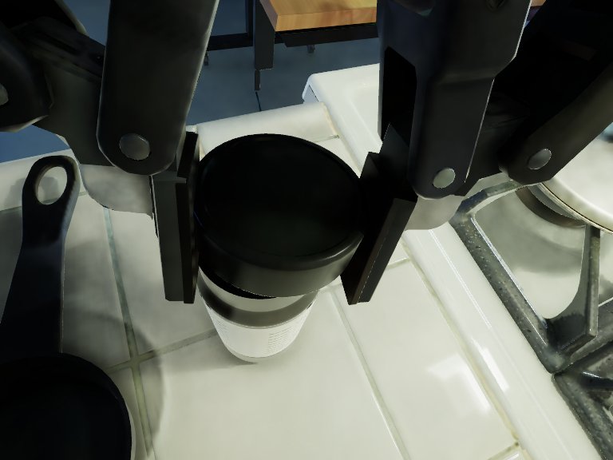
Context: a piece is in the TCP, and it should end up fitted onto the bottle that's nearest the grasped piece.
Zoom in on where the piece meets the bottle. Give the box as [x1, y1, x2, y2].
[170, 100, 430, 360]
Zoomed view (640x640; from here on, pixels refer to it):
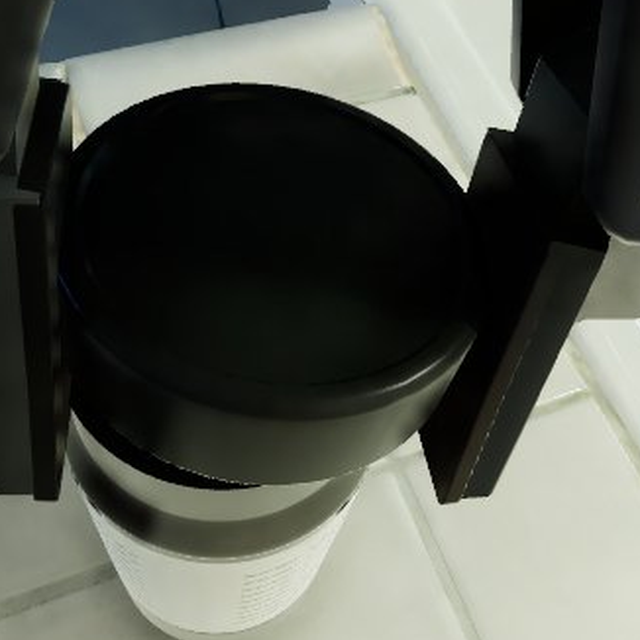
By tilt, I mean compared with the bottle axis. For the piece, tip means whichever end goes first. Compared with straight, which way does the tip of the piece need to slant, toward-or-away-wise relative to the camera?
Away from the camera
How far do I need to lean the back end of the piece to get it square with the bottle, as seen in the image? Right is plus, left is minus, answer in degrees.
-4°
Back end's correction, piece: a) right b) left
b
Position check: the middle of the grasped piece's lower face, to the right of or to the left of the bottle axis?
Right
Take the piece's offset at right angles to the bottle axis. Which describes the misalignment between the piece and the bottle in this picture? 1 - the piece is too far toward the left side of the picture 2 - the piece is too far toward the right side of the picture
2
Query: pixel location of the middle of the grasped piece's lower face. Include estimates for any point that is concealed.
[262, 305]
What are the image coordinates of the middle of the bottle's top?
[226, 327]
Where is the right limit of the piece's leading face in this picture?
[452, 327]
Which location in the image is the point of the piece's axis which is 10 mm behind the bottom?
[275, 245]
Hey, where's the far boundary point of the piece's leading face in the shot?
[267, 170]
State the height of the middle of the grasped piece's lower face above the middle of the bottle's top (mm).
6.5 mm
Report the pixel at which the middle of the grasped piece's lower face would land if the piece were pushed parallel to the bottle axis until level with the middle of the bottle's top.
[259, 332]
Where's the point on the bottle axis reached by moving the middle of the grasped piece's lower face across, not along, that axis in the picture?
[227, 300]
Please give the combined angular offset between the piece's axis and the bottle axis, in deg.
10°
